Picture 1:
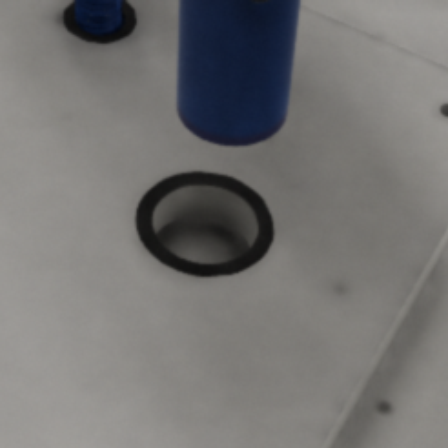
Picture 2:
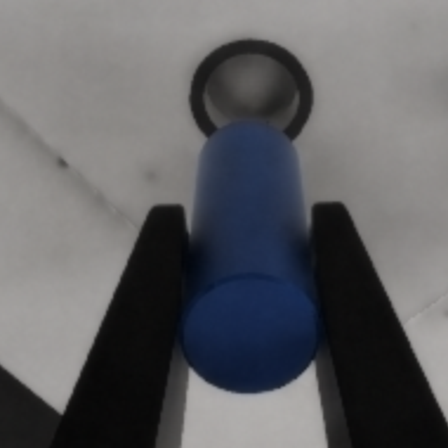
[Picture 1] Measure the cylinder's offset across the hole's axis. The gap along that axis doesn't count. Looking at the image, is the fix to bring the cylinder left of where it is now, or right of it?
The fix is to bring it left.

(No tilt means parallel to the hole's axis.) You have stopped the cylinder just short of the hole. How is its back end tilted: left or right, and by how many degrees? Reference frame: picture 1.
Left, 4°

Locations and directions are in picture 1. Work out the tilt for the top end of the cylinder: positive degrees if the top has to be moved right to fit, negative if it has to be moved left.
+4°

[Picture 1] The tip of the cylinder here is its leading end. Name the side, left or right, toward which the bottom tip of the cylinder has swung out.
right
